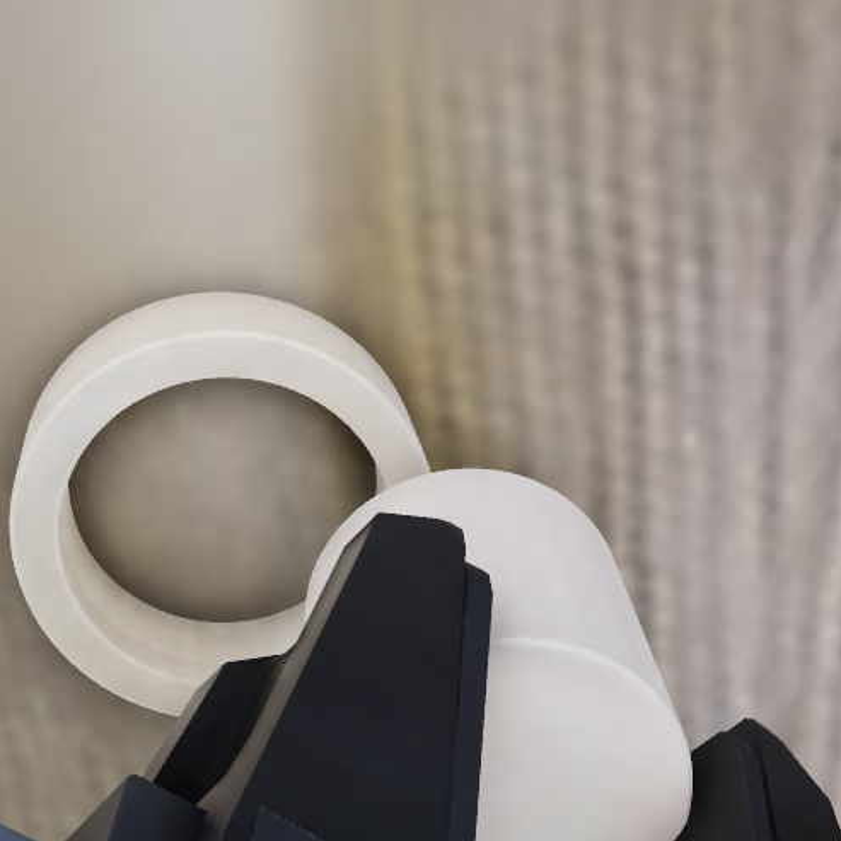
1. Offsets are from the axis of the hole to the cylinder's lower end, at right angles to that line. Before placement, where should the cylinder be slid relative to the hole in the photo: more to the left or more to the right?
It should be slid more to the left.
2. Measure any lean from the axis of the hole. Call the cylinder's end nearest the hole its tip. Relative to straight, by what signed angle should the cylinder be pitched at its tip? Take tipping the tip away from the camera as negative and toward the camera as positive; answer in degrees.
-2°
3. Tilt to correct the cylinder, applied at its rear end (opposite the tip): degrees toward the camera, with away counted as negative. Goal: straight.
2°
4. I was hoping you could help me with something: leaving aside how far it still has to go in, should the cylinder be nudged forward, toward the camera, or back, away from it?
forward
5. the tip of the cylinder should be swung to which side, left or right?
left
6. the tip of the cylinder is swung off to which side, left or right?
right
